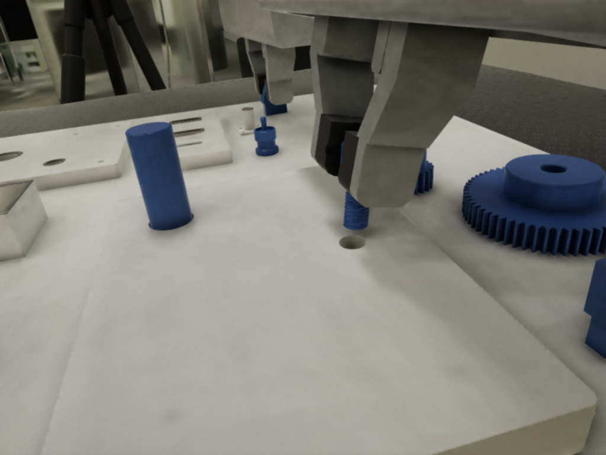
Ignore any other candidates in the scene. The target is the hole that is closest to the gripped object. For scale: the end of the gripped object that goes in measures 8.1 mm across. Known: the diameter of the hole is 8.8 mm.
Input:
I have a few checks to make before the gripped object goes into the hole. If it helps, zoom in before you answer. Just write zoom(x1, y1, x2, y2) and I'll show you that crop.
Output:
zoom(300, 180, 400, 280)
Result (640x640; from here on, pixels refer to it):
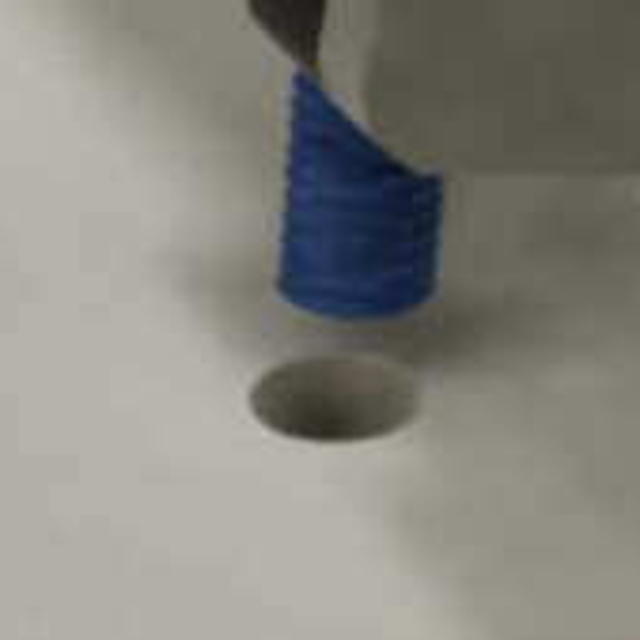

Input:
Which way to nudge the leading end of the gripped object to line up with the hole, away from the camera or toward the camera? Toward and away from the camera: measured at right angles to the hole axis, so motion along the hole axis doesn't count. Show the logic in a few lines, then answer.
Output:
Leading end at [355, 285], hole at [338, 394]
Gap along the axis ≈ 3.6 mm
Pushed straight in, it lands at [357, 346]
Its miss has a component of 47.5 px away from the camera
Scale that way ≈ 9.42 px/mm
Offset = 47.5 / 9.42 = 5.0 mm
=> toward

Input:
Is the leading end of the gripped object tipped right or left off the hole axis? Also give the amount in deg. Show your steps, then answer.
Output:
Leading end at [355, 285]
10 mm back along its center line: [370, 108]
If it were straight, that would be at [348, 109]
The difference has a component of 22.0 px right
At about 19.97 px/mm, that's 22.0 / 19.97 = 1.1 mm
Its tail end leans asin(1.1 / 10) = 6° that way, so its leading end points left
=> left, 6°

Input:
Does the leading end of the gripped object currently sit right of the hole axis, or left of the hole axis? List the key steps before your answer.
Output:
Leading end at [355, 285], hole at [338, 394]
Gap along the axis ≈ 3.6 mm
Pushed straight in, it lands at [357, 346]
Its miss has a component of 21.4 px right
Scale that way ≈ 19.41 px/mm
Offset = 21.4 / 19.41 = 1.1 mm
=> right
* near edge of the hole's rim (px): [340, 439]
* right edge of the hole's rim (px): [426, 391]
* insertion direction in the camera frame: [0.09, 0.88, 0.46]
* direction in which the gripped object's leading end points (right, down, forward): [-0.02, 0.89, 0.45]
